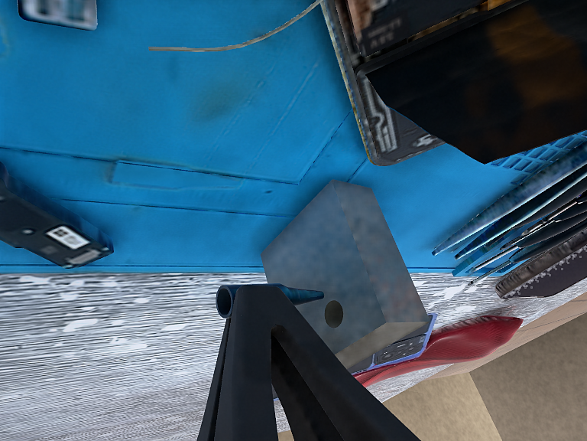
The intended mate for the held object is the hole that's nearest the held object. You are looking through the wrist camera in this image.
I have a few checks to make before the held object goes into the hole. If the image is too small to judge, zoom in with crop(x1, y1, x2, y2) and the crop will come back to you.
crop(250, 220, 360, 330)
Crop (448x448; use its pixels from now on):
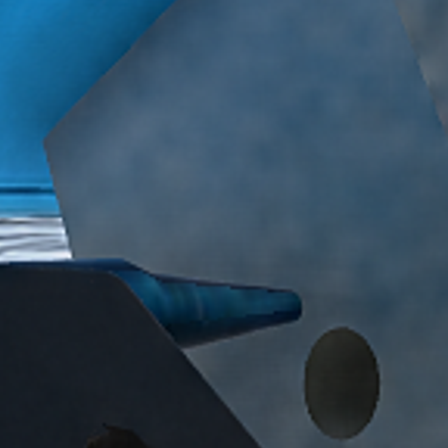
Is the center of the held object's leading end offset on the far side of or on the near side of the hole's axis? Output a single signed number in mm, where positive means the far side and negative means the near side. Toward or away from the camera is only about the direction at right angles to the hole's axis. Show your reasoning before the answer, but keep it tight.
Leading end at (294, 306), hole at (340, 383)
Gap along the axis ≈ 1.3 mm
Pushed straight in, it lands at (306, 306)
Its miss has a component of 33.8 px to the far side
Scale that way ≈ 7.72 px/mm
Offset = 33.8 / 7.72 = 4.4 mm
So: 4.4
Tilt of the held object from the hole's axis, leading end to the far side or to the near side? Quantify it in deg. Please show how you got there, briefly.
Leading end at (294, 306)
10 mm back along its center line: (207, 311)
If it were straight, that would be at (203, 304)
The difference has a component of 2.9 px to the near side
At about 7.34 px/mm, that's 2.9 / 7.34 = 0.4 mm
Its rear end leans asin(0.4 / 10) = 2° that way, so its leading end points to the far side
So: 2° to the far side
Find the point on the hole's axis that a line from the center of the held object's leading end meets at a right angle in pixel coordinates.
(328, 383)
